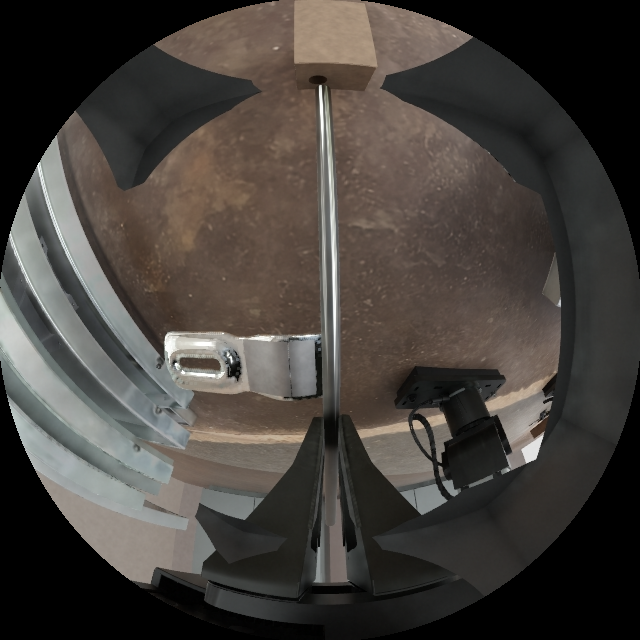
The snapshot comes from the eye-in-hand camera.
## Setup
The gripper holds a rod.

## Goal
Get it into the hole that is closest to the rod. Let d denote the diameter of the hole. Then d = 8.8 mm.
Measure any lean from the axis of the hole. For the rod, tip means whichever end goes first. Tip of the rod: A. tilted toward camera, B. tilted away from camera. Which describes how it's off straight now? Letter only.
B
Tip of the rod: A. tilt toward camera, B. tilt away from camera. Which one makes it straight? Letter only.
A
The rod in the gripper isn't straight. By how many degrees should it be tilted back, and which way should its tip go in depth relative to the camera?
15°, tip toward the camera
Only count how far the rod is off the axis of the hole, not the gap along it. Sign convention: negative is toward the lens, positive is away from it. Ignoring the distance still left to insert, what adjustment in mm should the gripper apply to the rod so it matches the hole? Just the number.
-1.5
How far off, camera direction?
1.5 mm too far from the camera.
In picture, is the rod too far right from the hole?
Yes
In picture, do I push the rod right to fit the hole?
No
